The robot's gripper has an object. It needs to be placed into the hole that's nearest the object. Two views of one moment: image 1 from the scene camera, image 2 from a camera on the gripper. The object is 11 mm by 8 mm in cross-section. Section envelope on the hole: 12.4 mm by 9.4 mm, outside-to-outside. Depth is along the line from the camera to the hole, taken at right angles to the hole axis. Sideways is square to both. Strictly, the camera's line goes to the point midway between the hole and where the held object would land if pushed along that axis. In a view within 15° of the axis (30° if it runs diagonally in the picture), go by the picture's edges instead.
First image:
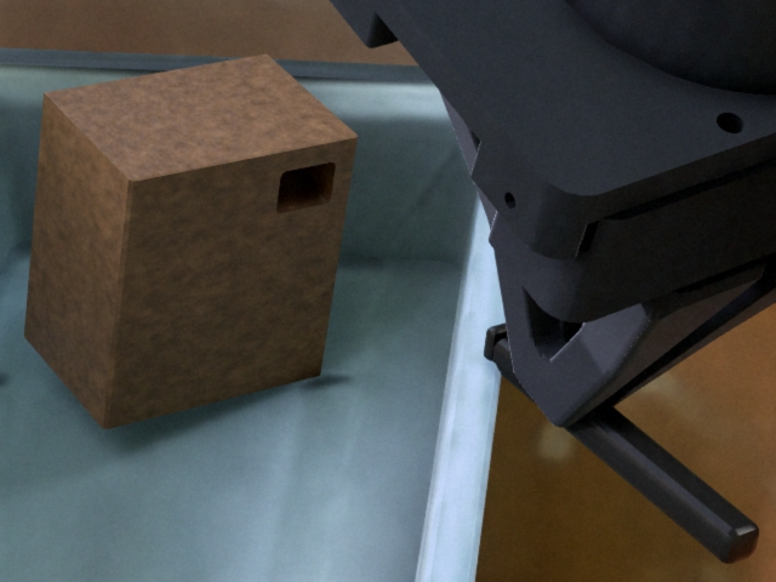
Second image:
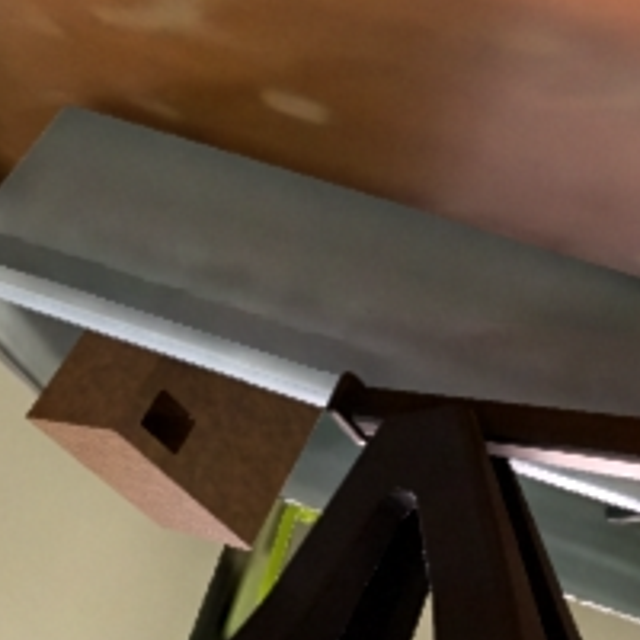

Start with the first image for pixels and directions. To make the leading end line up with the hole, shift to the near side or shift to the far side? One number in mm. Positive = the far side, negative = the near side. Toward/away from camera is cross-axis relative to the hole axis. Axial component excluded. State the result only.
-8.0
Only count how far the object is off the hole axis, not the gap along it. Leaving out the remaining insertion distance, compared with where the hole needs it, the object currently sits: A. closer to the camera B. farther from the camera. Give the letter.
B
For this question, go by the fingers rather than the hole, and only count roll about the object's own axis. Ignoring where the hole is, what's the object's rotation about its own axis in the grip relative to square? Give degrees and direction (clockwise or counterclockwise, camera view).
6° clockwise
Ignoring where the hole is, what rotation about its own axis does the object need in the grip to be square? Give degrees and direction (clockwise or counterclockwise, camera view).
6° counterclockwise
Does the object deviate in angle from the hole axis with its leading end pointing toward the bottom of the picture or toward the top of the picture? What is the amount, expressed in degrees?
Down, 2 degrees
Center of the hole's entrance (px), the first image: (306, 187)
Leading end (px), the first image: (506, 338)
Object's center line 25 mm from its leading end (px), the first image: (591, 408)
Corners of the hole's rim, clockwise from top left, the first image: (281, 172), (336, 161), (330, 202), (275, 214)
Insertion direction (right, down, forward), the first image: [-0.54, -0.52, 0.66]
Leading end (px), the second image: (348, 407)
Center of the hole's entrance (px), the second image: (169, 422)
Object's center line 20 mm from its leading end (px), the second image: (446, 421)
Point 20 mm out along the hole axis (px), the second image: (232, 430)
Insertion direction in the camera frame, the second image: [-0.73, -0.03, 0.68]
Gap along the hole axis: 54.8 mm
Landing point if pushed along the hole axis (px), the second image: (146, 388)
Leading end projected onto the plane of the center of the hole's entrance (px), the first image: (345, 188)
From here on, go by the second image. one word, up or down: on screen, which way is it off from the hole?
up
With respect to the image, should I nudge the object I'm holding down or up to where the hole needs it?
down
